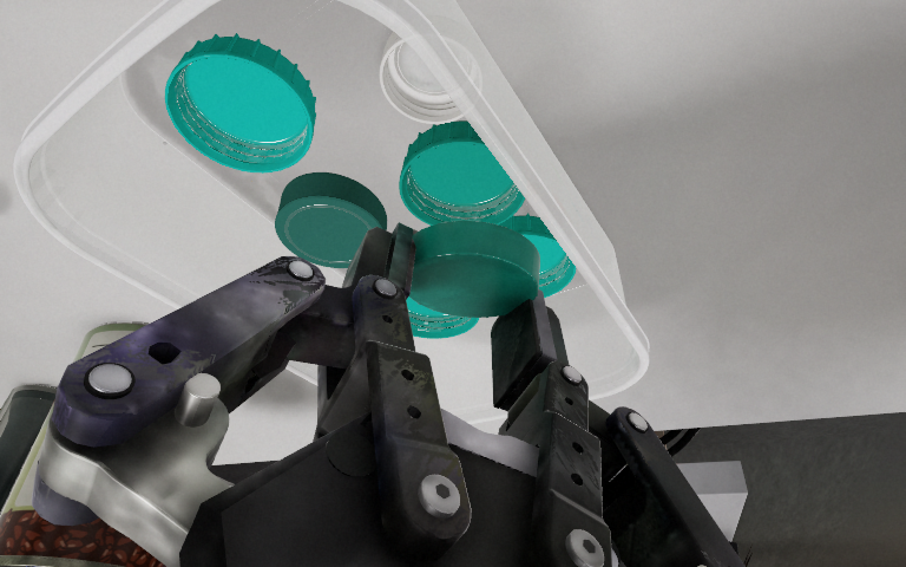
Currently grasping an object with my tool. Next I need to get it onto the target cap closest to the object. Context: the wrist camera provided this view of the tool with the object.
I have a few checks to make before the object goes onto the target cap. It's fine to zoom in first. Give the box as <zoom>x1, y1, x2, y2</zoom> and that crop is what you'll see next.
<zoom>300, 140, 550, 390</zoom>
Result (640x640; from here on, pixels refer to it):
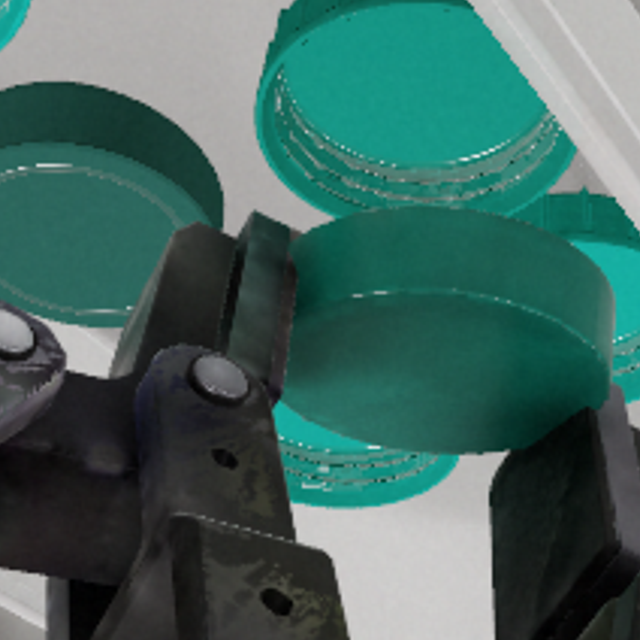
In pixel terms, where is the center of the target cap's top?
(418, 130)
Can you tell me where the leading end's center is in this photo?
(439, 304)
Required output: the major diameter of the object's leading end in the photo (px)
350
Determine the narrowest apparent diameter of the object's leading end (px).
179
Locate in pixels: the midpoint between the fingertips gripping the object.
(406, 356)
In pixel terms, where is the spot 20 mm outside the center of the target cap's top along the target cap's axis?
(413, 254)
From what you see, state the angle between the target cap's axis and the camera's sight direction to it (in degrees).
45
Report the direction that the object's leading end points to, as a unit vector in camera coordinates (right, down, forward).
[0.09, -0.88, 0.46]
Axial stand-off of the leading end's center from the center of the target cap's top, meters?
0.0234 m
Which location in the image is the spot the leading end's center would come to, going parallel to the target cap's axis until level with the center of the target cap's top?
(442, 159)
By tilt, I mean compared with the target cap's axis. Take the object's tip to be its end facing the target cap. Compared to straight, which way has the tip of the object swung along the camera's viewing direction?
Toward the camera
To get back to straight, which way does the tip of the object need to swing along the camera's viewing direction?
Away from the camera
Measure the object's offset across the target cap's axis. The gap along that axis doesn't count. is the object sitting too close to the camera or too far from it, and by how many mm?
too far from the camera, 4.9 mm
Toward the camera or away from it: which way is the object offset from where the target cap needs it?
Away
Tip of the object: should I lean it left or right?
Left.
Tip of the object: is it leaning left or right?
Right.
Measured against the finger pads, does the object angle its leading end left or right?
Left
